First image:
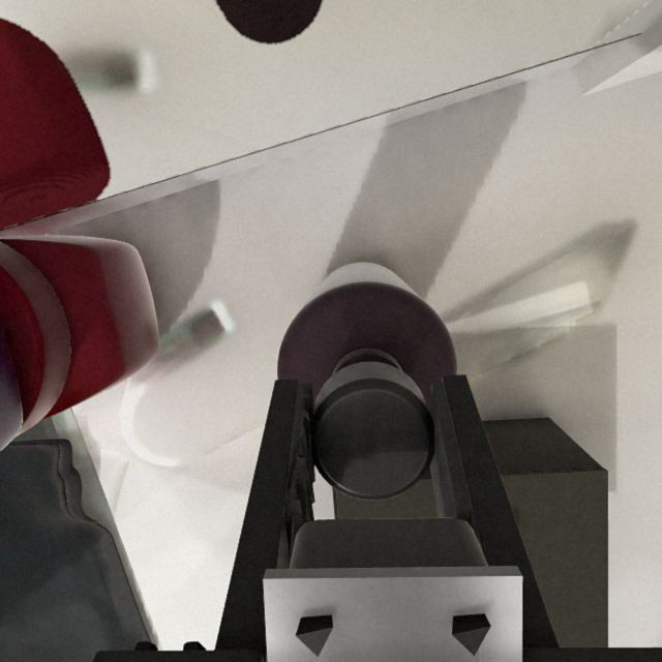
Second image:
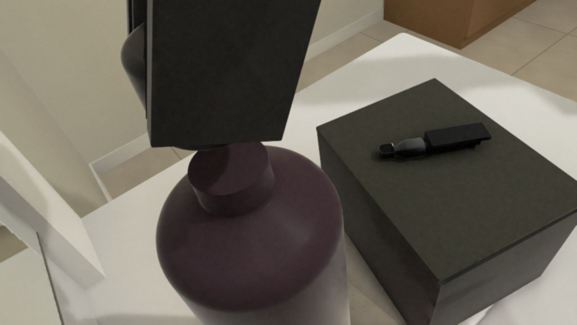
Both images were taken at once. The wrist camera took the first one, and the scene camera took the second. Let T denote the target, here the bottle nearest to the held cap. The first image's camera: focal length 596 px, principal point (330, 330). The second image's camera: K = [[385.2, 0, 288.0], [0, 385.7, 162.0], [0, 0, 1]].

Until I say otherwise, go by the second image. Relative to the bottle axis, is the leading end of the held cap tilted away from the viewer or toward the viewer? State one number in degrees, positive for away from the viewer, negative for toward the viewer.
0
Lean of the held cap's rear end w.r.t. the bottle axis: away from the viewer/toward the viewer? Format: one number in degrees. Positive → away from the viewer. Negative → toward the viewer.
0
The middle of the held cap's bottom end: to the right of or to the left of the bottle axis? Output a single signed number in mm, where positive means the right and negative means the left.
2
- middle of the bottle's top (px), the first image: (368, 392)
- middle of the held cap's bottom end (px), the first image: (370, 416)
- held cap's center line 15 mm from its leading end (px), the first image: (371, 432)
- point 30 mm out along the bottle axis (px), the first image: (370, 418)
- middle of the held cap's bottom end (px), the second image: (215, 108)
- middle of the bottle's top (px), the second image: (227, 162)
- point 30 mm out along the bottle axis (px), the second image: (198, 84)
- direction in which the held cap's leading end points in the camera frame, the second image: [0.14, 0.69, 0.72]
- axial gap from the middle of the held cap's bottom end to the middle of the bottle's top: 21 mm
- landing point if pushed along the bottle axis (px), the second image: (233, 160)
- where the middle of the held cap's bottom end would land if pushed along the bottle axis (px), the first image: (368, 398)
